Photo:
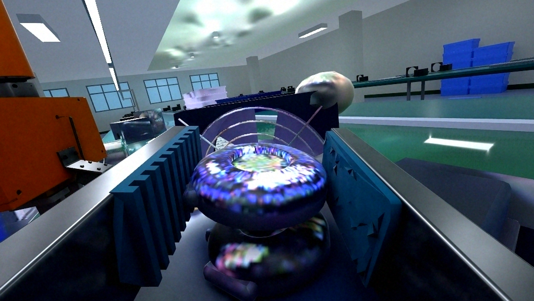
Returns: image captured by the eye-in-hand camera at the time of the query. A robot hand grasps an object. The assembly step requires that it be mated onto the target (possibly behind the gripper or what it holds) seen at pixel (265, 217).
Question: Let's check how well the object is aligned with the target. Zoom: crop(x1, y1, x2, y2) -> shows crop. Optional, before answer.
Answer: crop(140, 101, 340, 301)
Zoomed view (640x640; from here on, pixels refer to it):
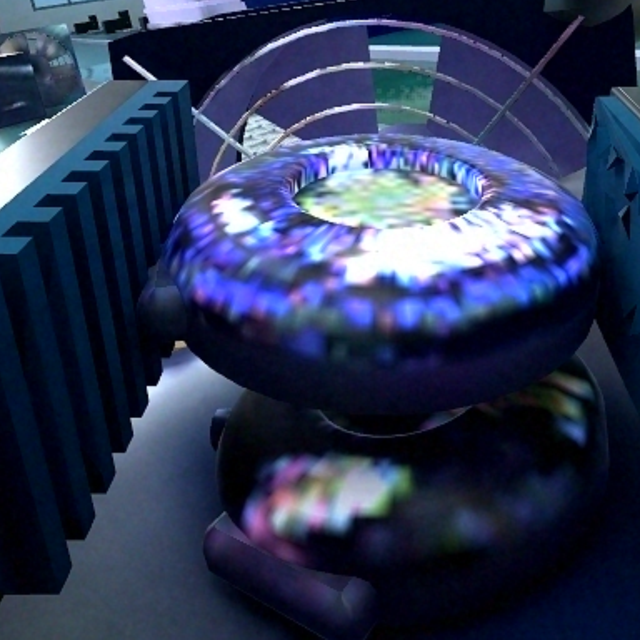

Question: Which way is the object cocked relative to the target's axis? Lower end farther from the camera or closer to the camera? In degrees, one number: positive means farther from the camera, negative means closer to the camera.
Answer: 6

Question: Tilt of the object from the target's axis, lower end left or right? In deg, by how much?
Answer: Left, 10 degrees

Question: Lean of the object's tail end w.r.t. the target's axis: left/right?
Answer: Right

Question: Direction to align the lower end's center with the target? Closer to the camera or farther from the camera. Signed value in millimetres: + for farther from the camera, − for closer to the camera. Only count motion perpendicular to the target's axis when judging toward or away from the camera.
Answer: 0.4

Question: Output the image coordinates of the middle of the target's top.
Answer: (401, 372)

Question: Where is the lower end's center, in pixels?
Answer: (385, 282)

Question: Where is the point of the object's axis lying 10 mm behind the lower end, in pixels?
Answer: (386, 199)

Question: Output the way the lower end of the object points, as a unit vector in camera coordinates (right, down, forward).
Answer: [-0.03, 0.94, 0.35]

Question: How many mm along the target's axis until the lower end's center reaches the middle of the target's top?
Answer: 11.8 mm

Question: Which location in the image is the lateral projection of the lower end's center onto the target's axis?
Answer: (385, 280)

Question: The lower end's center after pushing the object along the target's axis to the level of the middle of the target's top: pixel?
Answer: (401, 374)

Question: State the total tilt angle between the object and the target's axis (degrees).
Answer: 11 degrees
